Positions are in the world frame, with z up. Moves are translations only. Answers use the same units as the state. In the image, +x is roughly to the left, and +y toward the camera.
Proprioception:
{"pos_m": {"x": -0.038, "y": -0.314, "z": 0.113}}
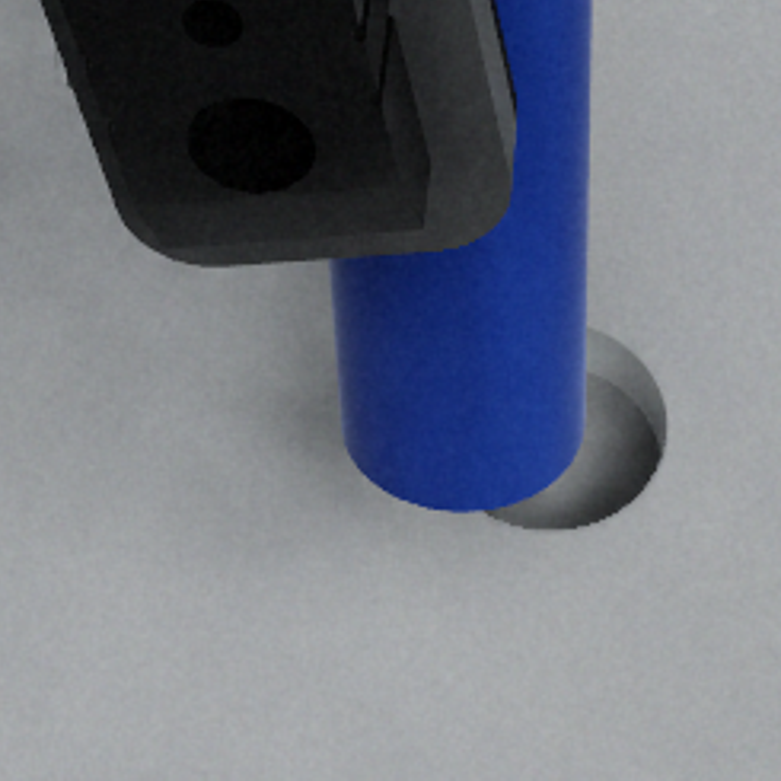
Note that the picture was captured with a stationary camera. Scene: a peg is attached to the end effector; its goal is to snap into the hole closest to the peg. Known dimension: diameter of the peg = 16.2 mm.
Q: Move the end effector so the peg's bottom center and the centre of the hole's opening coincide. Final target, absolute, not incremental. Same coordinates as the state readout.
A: {"x": -0.044, "y": -0.322, "z": 0.096}
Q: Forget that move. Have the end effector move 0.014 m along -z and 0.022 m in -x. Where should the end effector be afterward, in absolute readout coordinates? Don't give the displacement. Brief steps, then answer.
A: Now at {"x": -0.038, "y": -0.314, "z": 0.113}
Move by {"x": -0.022, "y": 0.000, "z": -0.014}
x: -0.038 - 0.022 = -0.060
y: -0.314 + 0.000 = -0.314
z: 0.113 - 0.014 = 0.099
Final answer: {"x": -0.060, "y": -0.314, "z": 0.099}
